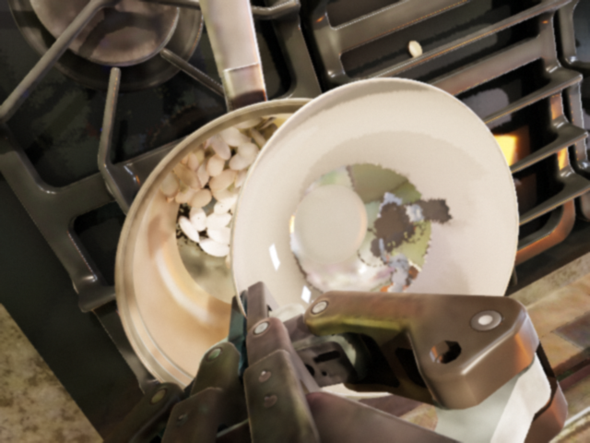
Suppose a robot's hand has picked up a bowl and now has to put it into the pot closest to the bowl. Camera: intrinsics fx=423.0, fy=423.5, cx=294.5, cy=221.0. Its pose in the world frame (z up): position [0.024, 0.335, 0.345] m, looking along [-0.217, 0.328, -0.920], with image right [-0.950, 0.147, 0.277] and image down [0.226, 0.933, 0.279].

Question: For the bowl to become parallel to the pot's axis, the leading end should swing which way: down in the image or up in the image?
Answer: up
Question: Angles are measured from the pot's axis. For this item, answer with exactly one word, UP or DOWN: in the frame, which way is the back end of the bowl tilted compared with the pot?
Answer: UP
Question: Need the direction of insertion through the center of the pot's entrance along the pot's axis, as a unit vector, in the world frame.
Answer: [0.00, 0.00, -1.00]
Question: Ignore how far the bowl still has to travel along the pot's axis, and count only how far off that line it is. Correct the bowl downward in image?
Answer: Yes
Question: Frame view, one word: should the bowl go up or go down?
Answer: down
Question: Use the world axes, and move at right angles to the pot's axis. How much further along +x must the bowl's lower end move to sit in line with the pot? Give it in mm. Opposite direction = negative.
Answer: 19
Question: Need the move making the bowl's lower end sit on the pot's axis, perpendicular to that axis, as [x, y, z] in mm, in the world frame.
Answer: [19.4, 26.0, 0.0]
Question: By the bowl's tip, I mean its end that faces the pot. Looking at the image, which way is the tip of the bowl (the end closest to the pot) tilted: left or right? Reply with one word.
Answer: left
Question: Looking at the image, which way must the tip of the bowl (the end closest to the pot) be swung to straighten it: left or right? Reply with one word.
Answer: right
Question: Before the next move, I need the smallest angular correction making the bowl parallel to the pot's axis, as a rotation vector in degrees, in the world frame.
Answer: [-8, 4, 0]
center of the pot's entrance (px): (298, 274)
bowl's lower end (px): (330, 224)
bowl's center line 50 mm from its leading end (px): (380, 241)
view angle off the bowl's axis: 24.2°
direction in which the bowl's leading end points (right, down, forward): [-0.31, -0.13, 0.94]
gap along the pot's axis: 6 mm
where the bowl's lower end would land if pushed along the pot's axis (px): (326, 220)
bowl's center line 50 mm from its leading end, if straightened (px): (375, 260)
